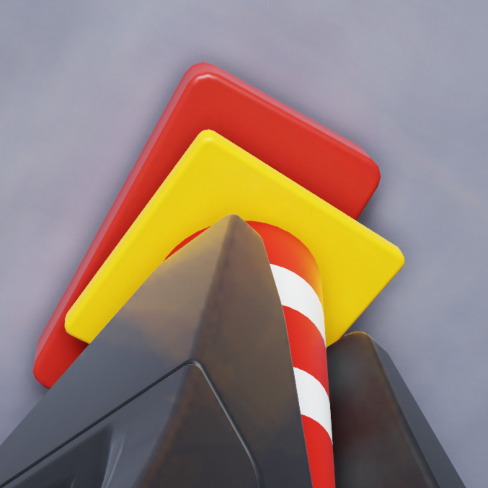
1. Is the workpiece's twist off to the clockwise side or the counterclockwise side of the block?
clockwise
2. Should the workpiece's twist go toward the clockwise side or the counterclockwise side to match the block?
counterclockwise
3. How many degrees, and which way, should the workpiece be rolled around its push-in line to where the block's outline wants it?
6° counterclockwise.
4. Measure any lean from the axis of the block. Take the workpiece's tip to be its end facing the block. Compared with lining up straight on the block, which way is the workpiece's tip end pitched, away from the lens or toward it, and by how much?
Toward the lens, 8°
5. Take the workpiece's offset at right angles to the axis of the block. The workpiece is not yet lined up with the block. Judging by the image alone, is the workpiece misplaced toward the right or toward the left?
Toward the right
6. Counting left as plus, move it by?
3.2 mm
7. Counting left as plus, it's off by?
-3.2 mm
